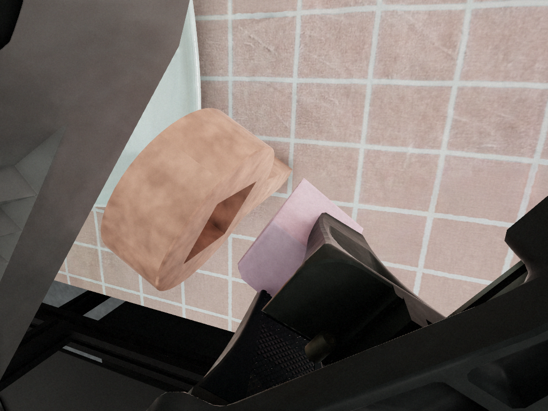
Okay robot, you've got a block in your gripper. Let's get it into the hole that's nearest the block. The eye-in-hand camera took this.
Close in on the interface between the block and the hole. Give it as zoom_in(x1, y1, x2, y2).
zoom_in(150, 90, 390, 330)
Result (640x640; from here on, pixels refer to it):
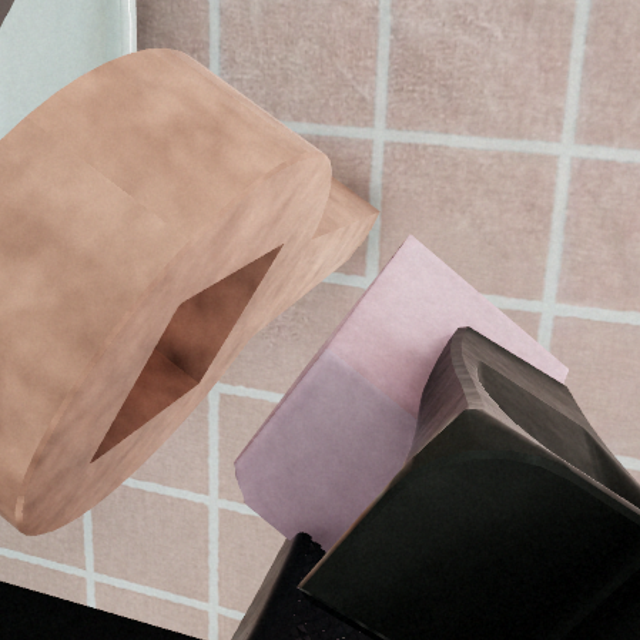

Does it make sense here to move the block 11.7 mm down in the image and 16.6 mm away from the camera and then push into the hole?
No. Swing the block's rear end 7° towards the camera, pivoting on its leading end. Turn it 10° clockwise, as seen from its rear end. Then make that move, and guide it straight in.

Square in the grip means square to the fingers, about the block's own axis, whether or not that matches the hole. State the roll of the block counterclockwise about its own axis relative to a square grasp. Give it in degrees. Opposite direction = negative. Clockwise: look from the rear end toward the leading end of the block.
11
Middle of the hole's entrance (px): (191, 348)
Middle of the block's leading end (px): (316, 355)
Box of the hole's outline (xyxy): [88, 243, 284, 465]
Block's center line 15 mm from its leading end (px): (391, 413)
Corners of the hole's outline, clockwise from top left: (183, 297), (284, 243), (197, 386), (88, 465)
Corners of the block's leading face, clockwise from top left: (409, 233), (331, 339), (216, 484), (305, 366)
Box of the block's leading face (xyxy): [216, 233, 409, 484]
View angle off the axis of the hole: 77°
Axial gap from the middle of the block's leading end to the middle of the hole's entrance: 20.2 mm
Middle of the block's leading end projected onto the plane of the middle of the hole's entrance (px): (216, 279)
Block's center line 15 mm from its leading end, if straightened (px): (392, 413)
